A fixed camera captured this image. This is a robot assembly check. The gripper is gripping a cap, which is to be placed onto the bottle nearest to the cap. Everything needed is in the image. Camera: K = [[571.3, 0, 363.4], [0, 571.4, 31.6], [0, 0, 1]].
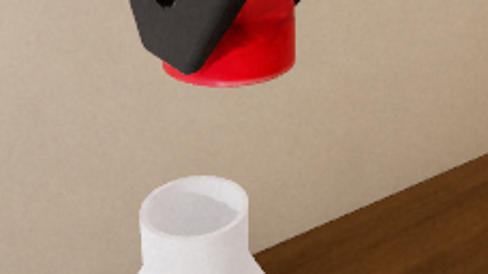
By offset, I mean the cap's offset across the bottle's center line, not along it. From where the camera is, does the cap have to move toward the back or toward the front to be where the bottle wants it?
front
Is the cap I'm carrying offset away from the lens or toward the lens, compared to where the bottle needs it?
It's offset away from the lens.
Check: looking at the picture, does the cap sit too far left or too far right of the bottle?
Too far right
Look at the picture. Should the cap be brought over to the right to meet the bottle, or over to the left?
left
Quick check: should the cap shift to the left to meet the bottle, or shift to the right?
It should shift to the left.
